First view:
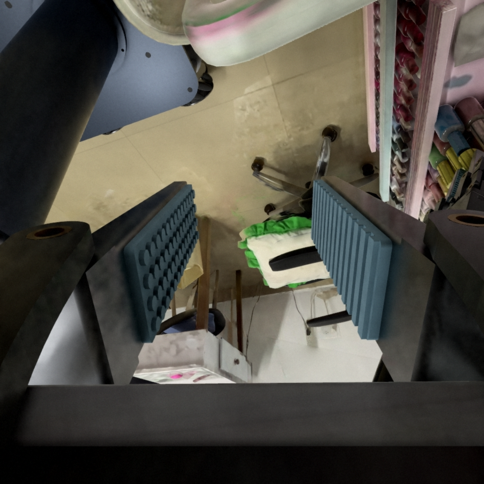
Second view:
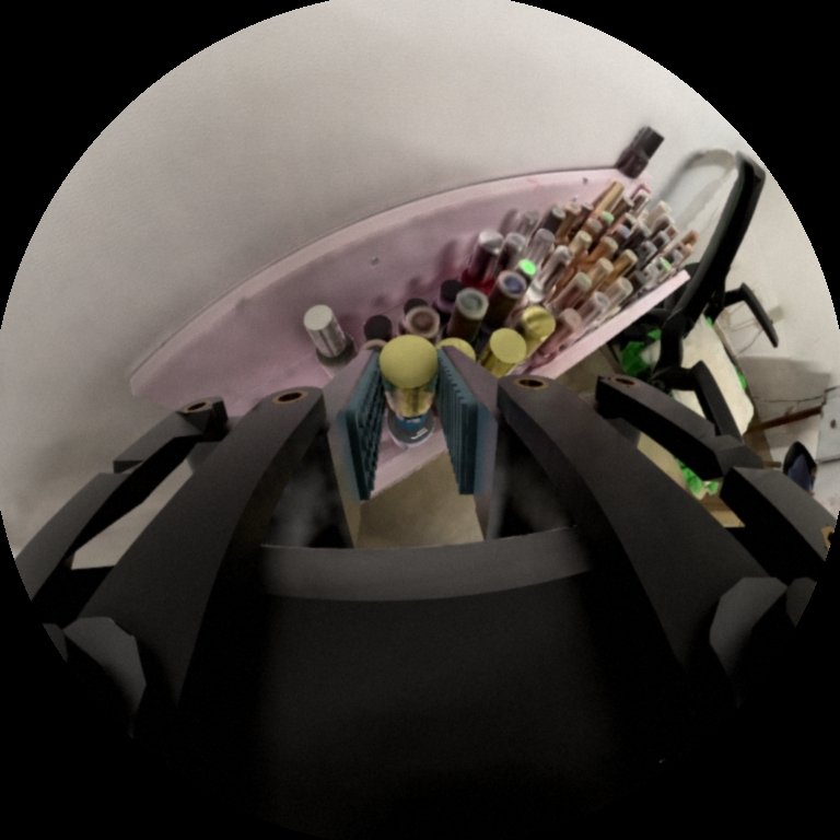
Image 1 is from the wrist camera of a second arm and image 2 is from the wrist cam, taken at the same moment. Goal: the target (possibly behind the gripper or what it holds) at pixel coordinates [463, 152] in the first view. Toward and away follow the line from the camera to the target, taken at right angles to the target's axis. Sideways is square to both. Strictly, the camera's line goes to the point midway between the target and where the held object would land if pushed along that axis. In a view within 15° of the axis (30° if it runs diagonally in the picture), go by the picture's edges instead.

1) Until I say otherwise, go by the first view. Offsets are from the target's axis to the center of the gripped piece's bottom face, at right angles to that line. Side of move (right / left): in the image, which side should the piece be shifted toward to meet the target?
Left
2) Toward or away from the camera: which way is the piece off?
Away from the camera
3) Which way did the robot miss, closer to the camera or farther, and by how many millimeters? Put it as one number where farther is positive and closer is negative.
+2.1 mm
